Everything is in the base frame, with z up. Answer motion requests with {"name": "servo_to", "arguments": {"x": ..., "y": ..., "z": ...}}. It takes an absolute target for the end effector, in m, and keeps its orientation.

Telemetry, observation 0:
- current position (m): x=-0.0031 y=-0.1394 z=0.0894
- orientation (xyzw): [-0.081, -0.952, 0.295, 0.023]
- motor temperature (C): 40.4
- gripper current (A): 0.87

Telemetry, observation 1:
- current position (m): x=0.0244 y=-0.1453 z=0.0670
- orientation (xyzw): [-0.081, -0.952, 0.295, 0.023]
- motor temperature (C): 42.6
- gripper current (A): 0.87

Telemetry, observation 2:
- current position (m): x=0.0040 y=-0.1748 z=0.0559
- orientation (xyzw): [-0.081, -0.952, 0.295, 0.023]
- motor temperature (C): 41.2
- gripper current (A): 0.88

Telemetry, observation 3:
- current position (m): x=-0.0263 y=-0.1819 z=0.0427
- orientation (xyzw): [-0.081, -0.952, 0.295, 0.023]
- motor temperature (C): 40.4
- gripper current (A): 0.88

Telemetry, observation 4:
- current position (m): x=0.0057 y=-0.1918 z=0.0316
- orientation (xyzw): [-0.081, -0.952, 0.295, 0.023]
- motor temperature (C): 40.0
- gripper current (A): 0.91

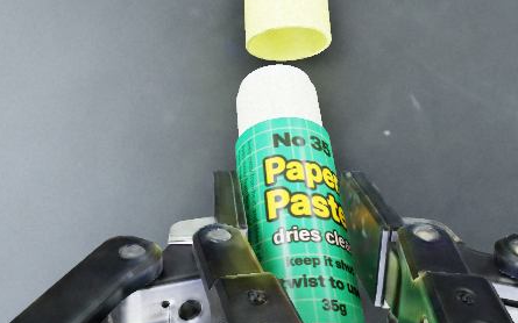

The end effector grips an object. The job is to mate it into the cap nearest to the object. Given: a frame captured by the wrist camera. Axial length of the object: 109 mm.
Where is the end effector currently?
x=0.0057 y=-0.1918 z=0.0316
